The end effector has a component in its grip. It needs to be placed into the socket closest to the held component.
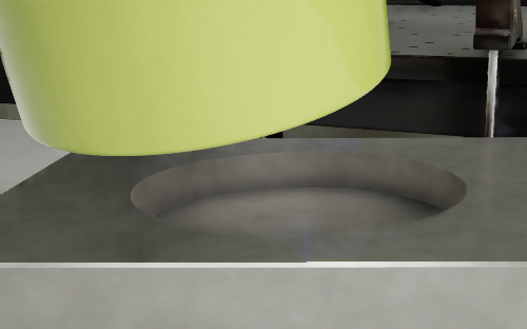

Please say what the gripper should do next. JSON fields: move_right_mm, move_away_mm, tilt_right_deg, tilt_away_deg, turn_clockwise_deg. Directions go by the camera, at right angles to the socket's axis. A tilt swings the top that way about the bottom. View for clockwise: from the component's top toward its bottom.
{"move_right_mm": 20.9, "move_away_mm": 15.0, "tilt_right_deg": 8, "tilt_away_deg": 11, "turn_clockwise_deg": 0}
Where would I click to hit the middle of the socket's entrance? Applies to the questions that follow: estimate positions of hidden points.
(300, 184)
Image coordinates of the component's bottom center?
(210, 83)
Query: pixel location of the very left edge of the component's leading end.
(29, 110)
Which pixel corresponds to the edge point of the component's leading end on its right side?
(389, 55)
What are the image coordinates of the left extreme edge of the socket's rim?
(131, 189)
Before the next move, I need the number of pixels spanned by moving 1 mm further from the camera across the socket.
0.9
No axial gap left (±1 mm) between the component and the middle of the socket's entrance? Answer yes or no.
no
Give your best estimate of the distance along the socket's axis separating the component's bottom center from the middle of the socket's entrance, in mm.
28.4 mm
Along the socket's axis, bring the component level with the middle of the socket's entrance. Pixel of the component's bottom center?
(216, 202)
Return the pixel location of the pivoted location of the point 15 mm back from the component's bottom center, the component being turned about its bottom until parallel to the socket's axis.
(207, 15)
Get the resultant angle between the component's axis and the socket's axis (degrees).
13°
